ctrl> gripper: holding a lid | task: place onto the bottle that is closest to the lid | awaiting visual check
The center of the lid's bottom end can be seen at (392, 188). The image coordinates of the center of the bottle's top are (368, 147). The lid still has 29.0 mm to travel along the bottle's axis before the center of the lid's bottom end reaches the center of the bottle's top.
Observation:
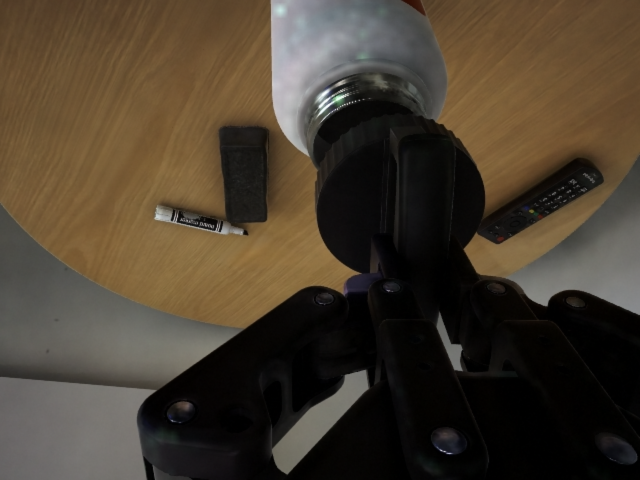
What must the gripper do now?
Swing the lid's back end 19° to the far side, pivoting on its leading end. Shift the lid 0.7 cm left. Then guide it straight on.
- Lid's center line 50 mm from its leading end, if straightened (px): (413, 286)
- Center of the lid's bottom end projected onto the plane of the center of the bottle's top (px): (383, 143)
